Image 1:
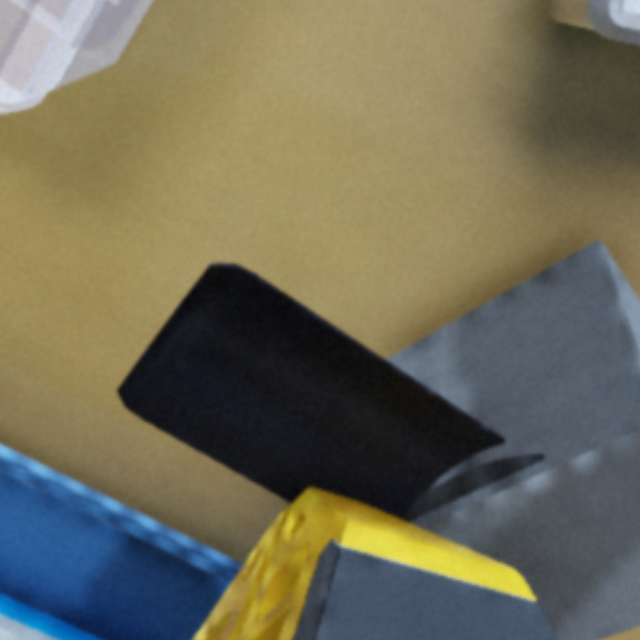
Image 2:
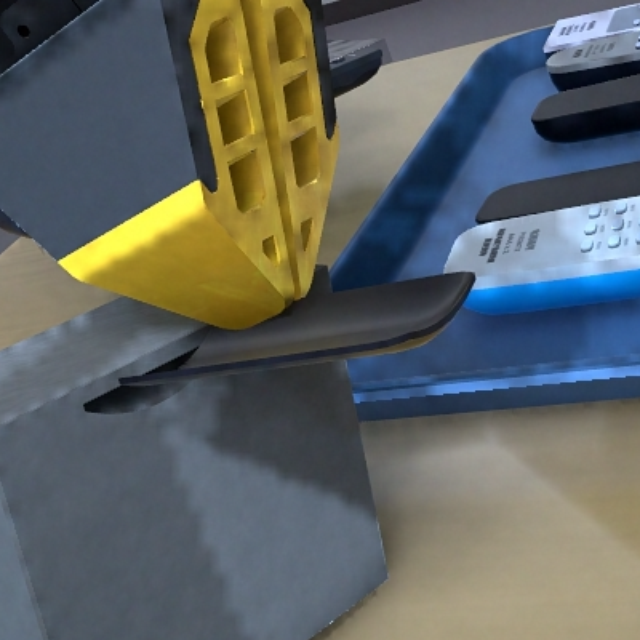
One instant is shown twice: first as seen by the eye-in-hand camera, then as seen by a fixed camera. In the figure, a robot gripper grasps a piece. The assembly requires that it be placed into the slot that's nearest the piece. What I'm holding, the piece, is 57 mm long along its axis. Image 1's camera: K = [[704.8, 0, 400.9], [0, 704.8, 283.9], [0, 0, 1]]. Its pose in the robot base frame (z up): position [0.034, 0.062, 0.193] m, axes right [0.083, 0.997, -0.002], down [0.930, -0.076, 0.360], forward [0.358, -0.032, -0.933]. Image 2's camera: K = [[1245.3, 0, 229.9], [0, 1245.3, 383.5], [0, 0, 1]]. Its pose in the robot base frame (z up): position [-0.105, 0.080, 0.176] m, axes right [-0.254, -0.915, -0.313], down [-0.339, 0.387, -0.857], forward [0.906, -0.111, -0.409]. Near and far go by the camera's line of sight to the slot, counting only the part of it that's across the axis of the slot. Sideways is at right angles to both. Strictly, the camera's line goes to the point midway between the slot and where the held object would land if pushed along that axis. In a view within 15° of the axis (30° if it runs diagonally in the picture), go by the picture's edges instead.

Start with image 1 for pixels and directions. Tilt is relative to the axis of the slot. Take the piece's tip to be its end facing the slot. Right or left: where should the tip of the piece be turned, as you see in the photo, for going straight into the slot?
left
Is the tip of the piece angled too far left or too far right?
Too far right
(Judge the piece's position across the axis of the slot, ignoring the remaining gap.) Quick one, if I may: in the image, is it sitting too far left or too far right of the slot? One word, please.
left
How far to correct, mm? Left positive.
-3.5 mm
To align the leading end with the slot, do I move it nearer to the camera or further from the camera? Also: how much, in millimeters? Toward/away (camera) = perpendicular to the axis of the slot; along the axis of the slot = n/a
4.6 mm further
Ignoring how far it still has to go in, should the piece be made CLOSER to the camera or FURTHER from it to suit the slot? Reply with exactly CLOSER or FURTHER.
FURTHER
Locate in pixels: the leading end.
(437, 487)
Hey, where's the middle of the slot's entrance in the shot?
(459, 485)
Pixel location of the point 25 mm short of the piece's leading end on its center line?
(326, 420)
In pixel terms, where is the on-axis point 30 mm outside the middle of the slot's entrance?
(366, 373)
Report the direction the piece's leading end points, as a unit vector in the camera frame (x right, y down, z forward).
[0.79, 0.55, 0.28]
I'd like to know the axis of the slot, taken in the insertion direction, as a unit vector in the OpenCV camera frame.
[0.58, 0.76, 0.29]
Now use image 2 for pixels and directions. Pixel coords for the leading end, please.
(175, 358)
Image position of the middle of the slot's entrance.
(160, 384)
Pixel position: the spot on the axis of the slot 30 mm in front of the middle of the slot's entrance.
(268, 399)
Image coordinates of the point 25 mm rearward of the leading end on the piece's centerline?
(286, 341)
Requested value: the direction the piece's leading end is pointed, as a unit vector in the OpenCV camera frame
[-0.82, 0.11, 0.56]
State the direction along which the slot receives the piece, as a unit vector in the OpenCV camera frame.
[-0.69, -0.09, 0.72]
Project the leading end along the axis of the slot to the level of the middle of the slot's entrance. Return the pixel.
(156, 355)
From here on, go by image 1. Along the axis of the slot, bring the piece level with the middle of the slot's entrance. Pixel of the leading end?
(454, 508)
